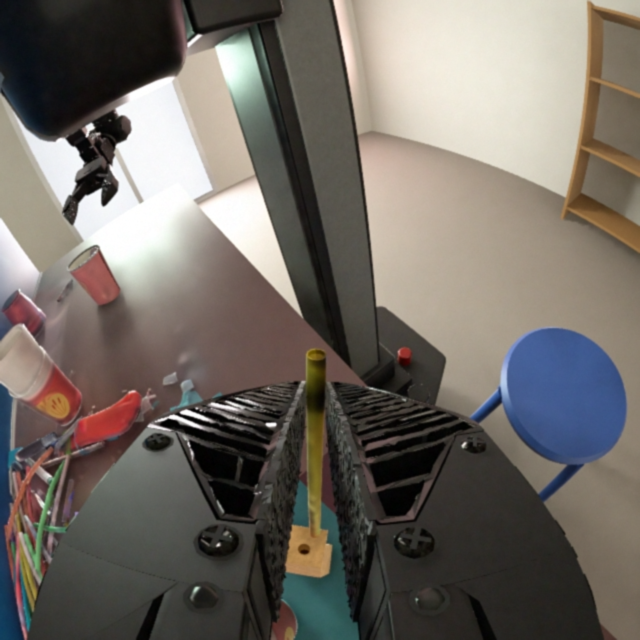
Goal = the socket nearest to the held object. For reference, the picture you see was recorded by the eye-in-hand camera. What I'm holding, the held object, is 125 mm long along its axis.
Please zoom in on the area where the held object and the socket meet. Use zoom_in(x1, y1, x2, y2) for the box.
zoom_in(260, 490, 360, 590)
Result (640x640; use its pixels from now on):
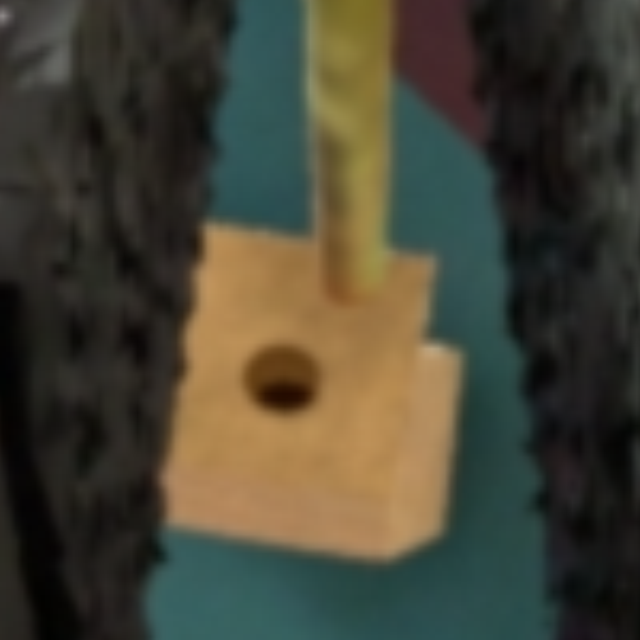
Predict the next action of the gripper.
Swing the held object's back end 5 deg toward the viewer, pivoting on its leading end. Shift the held object 6 mm to the left and 8 mm toward the viewer. Then slide it straight in.
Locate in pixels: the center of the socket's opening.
(282, 378)
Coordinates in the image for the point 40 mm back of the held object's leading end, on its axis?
(352, 75)
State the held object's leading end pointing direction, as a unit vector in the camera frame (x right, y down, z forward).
[-0.02, 0.88, 0.47]
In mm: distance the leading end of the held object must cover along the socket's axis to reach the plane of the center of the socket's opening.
6 mm
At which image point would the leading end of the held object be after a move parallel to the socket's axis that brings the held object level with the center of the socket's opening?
(350, 296)
